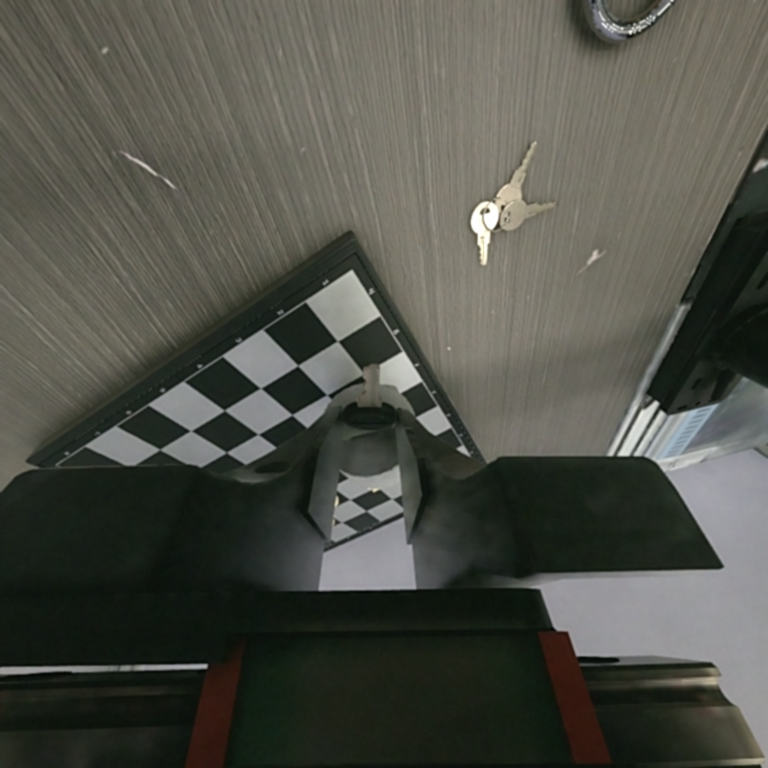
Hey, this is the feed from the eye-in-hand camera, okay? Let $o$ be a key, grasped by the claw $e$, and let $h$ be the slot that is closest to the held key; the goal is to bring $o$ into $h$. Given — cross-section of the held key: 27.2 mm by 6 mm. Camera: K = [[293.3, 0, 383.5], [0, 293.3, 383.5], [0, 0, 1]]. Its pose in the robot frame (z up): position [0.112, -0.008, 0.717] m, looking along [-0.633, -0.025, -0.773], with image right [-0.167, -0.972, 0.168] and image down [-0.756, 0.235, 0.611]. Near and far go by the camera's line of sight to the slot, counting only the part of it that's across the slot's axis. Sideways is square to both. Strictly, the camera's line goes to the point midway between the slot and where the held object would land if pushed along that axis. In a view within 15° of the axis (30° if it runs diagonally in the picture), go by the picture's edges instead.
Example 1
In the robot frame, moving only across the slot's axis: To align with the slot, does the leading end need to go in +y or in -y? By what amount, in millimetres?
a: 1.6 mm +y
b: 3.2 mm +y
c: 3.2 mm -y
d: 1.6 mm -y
a
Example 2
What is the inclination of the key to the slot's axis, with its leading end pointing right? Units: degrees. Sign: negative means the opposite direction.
-7
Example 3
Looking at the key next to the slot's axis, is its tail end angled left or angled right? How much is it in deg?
right, 7°
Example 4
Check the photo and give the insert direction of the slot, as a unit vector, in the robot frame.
[-0.91, 0.00, -0.41]
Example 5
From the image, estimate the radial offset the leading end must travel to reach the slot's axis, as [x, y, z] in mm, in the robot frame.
[0.1, 1.6, -0.1]
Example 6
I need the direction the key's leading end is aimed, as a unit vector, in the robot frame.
[-0.89, 0.13, -0.43]
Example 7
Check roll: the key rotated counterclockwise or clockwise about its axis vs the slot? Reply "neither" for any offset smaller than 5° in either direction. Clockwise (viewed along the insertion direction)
clockwise
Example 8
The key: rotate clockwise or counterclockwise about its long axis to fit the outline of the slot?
counterclockwise
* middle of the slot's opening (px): (367, 426)
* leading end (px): (369, 425)
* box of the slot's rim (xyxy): [339, 413, 394, 440]
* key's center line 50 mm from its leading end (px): (369, 383)
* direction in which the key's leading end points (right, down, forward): [-0.05, 0.44, 0.89]
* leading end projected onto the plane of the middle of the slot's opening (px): (369, 426)
